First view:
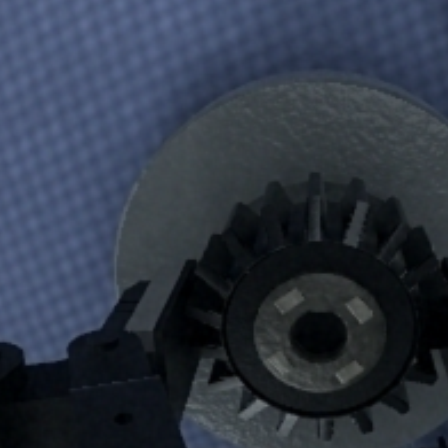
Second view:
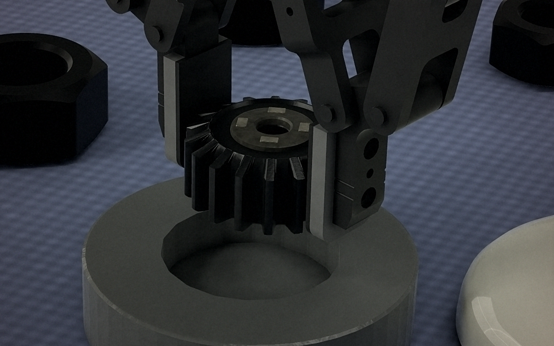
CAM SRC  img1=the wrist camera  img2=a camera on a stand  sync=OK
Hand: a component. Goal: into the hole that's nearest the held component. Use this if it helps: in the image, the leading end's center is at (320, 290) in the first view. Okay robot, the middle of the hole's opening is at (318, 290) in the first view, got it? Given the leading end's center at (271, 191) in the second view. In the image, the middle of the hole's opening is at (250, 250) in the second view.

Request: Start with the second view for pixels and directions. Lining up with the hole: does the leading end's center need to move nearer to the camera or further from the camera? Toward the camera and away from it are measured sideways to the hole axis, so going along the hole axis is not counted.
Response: nearer
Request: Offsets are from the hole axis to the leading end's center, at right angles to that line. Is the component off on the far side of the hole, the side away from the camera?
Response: Yes
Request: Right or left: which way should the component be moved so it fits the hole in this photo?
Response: left
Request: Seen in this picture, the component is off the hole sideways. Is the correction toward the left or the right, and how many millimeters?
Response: Toward the left, 5 mm
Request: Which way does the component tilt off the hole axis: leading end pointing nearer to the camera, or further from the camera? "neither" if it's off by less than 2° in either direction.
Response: neither
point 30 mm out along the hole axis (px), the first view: (316, 345)
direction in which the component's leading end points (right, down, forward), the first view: [-0.03, -0.25, 0.97]
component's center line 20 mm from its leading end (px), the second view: (272, 133)
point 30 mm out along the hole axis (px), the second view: (253, 164)
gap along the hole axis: 18 mm
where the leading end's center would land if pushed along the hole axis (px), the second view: (269, 242)
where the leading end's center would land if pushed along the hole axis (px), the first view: (320, 261)
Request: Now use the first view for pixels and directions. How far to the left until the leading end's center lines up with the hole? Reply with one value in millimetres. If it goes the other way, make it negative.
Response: 0
